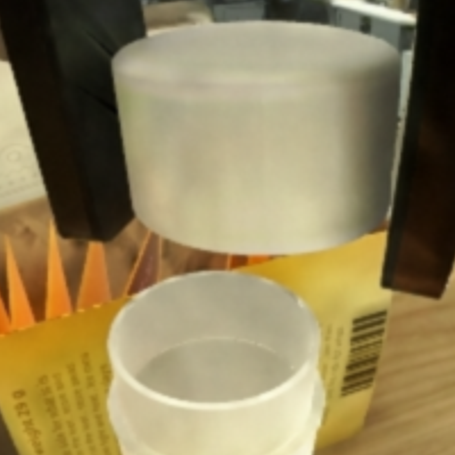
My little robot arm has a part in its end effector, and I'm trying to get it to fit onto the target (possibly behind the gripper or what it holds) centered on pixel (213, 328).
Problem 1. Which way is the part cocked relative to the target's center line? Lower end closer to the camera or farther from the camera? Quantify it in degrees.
0 degrees

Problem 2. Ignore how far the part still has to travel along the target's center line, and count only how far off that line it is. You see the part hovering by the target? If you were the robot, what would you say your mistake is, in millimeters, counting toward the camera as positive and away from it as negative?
-6 mm

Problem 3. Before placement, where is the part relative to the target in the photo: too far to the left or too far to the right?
It's too far to the right.

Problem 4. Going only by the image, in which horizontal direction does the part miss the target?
Rightward

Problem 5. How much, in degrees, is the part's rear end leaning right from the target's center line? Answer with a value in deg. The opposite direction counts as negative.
-1

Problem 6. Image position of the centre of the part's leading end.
[261, 190]

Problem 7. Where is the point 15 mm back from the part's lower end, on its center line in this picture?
[257, 78]

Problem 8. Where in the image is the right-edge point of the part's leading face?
[387, 192]

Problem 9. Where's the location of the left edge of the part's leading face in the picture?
[132, 196]

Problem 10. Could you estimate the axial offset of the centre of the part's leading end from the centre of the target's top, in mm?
18

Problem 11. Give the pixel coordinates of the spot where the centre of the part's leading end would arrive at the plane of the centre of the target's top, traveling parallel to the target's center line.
[260, 301]
